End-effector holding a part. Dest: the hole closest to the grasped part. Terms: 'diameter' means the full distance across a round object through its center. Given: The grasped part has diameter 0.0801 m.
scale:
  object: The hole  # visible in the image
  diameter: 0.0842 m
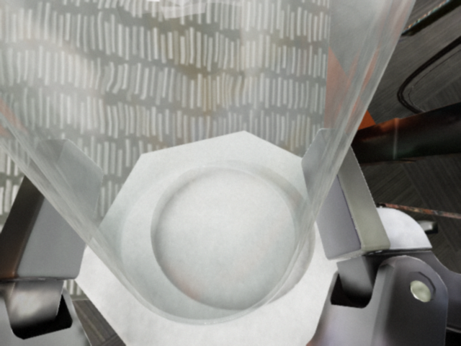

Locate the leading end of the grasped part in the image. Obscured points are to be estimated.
(210, 223)

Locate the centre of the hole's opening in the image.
(233, 216)

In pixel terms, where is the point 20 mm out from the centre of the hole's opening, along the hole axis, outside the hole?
(236, 193)

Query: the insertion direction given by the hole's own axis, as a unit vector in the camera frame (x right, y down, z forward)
[-0.05, 0.67, 0.74]

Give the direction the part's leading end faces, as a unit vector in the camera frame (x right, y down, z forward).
[-0.01, 0.71, 0.70]

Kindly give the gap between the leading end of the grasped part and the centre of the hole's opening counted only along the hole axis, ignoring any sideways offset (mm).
7.8 mm

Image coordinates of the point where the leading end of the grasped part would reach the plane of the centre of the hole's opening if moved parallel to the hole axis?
(210, 231)

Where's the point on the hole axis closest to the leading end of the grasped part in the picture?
(234, 207)

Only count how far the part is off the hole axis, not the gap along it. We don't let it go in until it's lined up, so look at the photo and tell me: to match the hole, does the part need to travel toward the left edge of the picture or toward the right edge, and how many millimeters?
Toward the right edge, 11.6 mm

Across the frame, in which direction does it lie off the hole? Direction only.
left

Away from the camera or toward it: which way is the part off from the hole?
toward

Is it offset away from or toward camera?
Toward

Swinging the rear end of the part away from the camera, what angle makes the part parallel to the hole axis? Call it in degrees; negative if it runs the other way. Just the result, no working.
-3.5

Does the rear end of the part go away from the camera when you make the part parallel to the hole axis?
no

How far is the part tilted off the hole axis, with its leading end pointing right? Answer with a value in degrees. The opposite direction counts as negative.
2.1
